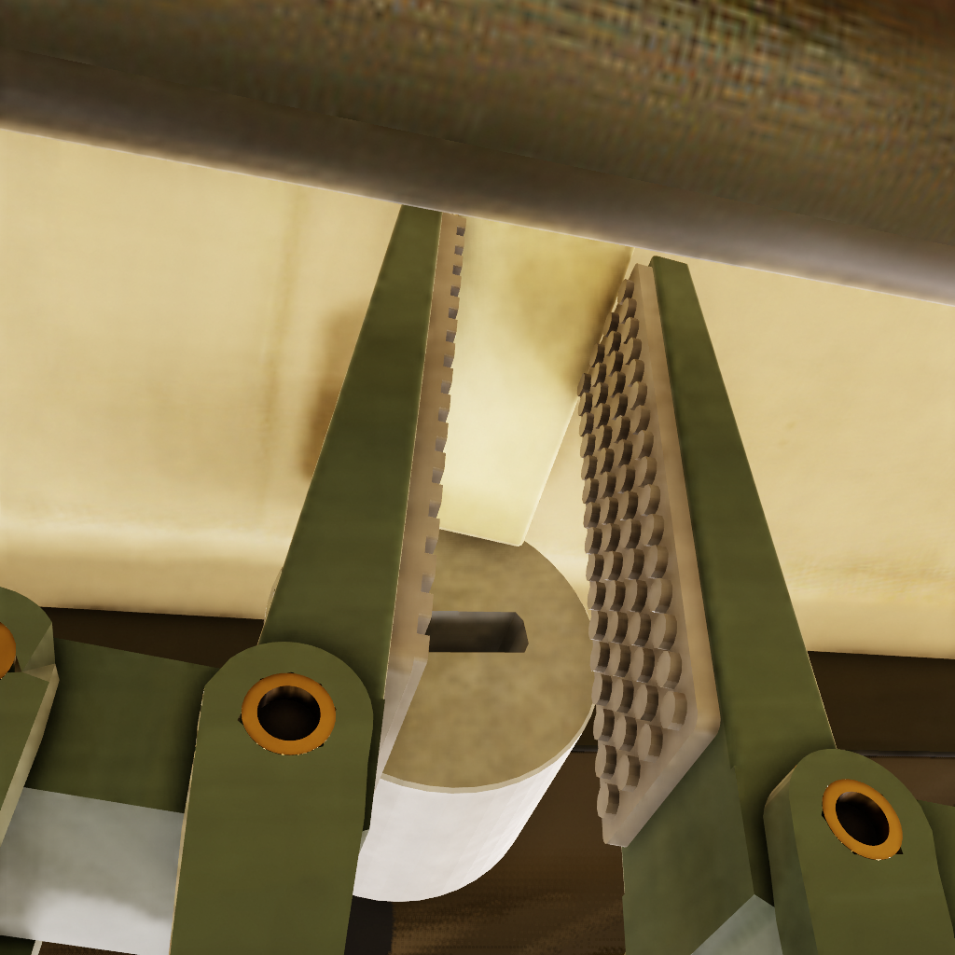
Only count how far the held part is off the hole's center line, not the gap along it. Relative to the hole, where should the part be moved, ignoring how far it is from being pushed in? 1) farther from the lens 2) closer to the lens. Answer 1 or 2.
2

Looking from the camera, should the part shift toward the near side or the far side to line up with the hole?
Near side

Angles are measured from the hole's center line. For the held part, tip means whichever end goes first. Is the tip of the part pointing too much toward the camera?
Yes

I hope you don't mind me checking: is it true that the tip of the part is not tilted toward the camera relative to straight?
No

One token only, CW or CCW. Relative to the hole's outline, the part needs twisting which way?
CCW

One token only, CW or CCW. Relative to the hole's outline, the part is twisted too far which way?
CW

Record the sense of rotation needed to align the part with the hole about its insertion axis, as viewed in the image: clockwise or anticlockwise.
anticlockwise
